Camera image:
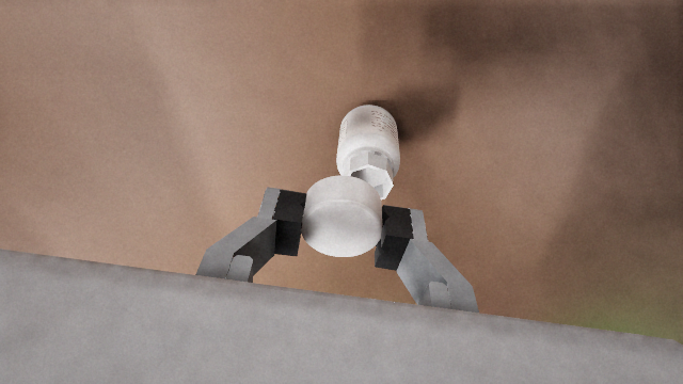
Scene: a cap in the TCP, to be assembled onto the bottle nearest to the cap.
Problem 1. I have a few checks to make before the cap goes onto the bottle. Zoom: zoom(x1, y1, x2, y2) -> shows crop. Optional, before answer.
zoom(240, 110, 460, 330)
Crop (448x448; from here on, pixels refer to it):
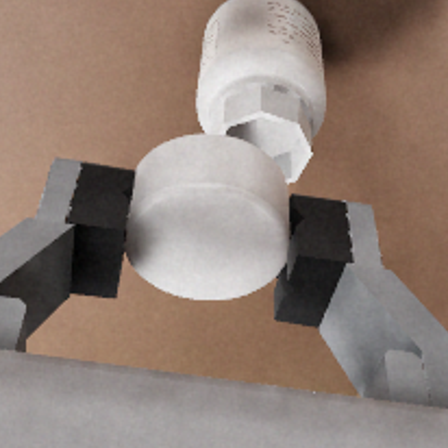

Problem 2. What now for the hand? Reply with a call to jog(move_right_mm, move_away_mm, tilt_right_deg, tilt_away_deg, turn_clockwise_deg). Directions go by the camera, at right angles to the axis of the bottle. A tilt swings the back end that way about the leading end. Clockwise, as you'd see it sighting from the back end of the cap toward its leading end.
jog(10.4, 17.7, -1, -2, 0)
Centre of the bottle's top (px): x=260, y=153
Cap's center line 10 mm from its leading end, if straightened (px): x=206, y=230
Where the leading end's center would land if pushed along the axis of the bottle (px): x=218, y=89
